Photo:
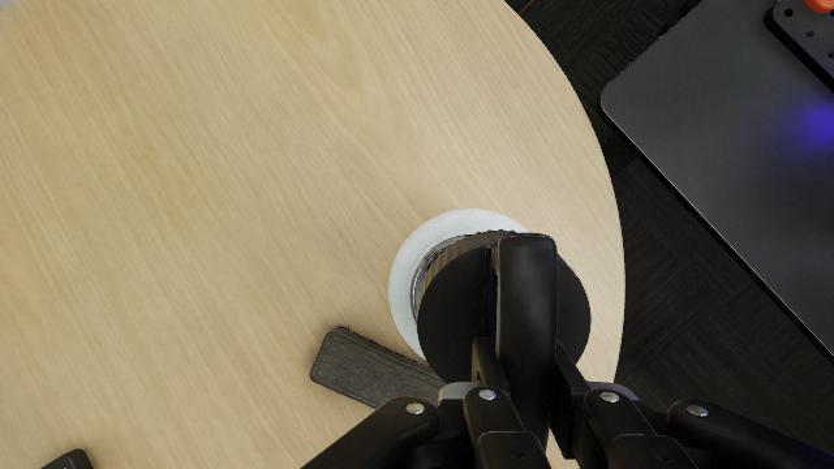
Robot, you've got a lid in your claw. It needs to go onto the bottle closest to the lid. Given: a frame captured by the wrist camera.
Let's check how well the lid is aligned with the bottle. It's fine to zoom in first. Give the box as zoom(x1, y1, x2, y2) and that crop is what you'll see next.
zoom(350, 150, 660, 460)
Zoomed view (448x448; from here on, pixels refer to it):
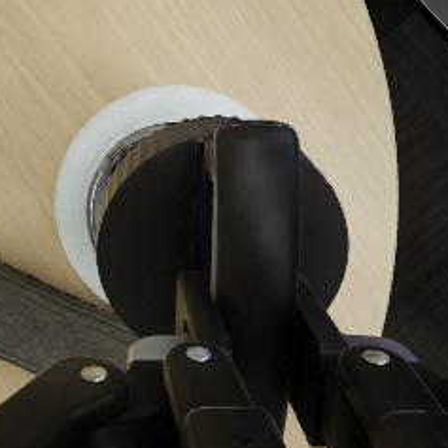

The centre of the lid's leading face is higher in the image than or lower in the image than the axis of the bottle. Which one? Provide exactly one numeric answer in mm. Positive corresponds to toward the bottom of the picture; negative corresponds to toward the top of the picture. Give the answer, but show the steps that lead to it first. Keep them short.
Leading end at (211, 223), bottle at (175, 213)
Gap along the axis ≈ 16.9 mm
Pushed straight on, it lands at (208, 217)
Its miss has a component of 3.5 px toward the bottom of the picture
Scale that way ≈ 3.08 px/mm
Offset = 3.5 / 3.08 = 1.1 mm
So: 1.1

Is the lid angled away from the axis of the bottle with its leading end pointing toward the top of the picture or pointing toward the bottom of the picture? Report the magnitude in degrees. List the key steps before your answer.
Leading end at (211, 223)
50 mm back along its center line: (241, 313)
If it were straight, that would be at (224, 247)
The difference has a component of 67.1 px toward the bottom of the picture
At about 4.39 px/mm, that's 67.1 / 4.39 = 15.3 mm
Its tail end leans asin(15.3 / 50) = 18° that way, so its leading end points toward the top of the picture
So: Up, 18 degrees

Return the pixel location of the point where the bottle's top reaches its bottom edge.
(175, 303)

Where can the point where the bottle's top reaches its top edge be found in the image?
(174, 125)

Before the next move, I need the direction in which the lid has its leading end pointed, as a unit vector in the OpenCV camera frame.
[0.02, -0.27, 0.96]

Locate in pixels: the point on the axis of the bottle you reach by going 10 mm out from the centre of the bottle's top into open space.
(175, 216)
